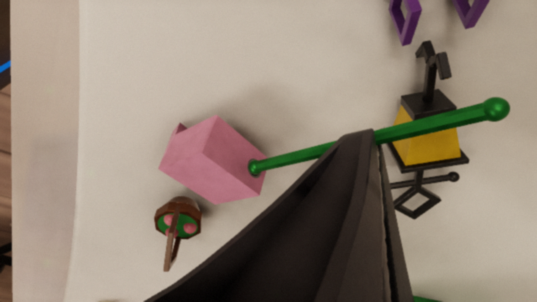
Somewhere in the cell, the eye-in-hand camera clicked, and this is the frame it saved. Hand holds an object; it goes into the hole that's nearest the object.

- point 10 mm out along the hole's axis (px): (273, 163)
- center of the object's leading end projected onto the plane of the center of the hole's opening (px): (243, 170)
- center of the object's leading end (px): (250, 168)
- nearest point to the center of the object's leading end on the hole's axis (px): (261, 166)
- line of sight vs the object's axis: 47 deg
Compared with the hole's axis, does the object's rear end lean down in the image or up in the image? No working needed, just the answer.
down
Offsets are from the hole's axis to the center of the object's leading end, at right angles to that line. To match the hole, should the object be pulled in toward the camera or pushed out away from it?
Pushed out
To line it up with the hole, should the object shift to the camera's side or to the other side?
the other side
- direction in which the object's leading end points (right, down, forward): [-0.75, 0.21, 0.63]
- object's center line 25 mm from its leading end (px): (305, 155)
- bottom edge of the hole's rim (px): (256, 176)
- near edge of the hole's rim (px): (249, 169)
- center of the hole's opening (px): (254, 168)
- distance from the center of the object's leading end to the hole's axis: 6.3 mm
